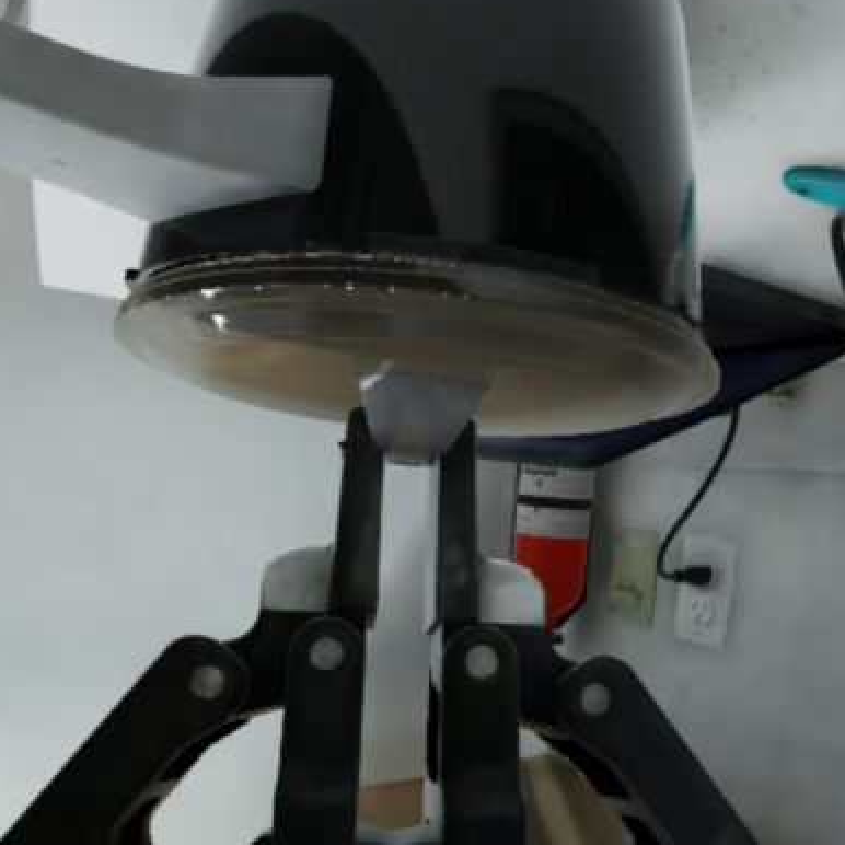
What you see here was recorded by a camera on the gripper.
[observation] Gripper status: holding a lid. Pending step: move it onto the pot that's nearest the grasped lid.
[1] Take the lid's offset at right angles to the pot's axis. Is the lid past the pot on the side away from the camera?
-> No

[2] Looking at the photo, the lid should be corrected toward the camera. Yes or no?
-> No

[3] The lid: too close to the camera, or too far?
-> Too close

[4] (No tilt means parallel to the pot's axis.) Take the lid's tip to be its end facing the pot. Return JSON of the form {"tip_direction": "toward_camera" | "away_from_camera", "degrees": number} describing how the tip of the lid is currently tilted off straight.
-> {"tip_direction": "away_from_camera", "degrees": 6}

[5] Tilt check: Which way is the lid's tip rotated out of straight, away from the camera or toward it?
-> The tip is rotated 6° away from the camera.

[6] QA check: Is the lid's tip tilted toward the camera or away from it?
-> The tip is tilted 6° away from the camera.
